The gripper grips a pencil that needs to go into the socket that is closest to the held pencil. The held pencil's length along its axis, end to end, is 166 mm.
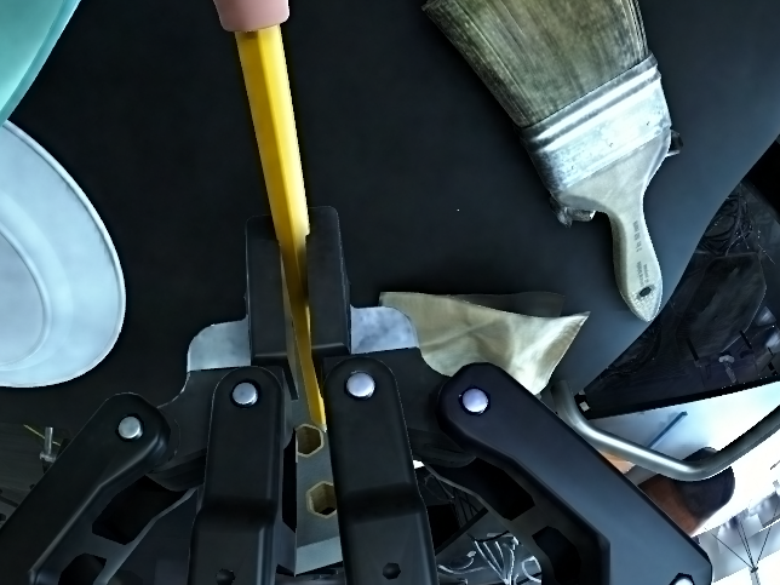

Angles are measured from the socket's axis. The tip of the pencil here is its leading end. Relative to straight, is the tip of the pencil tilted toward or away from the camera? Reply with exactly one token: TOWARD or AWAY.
AWAY
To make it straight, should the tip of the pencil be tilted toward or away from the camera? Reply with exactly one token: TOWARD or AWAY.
TOWARD
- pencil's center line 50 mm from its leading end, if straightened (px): (308, 351)
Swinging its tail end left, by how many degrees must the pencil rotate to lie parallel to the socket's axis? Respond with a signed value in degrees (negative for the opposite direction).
1.0
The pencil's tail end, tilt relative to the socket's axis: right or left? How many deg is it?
right, 1.0°
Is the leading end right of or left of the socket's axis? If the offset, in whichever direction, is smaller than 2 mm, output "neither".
right
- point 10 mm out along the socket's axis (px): (302, 428)
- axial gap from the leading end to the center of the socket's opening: 9 mm
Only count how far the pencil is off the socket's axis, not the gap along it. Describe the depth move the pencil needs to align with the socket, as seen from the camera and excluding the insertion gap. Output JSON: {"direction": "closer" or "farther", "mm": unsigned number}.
{"direction": "farther", "mm": 3}
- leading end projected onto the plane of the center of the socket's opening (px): (325, 442)
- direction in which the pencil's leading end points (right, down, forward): [0.16, 0.66, 0.73]
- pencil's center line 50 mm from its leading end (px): (312, 357)
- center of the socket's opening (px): (305, 440)
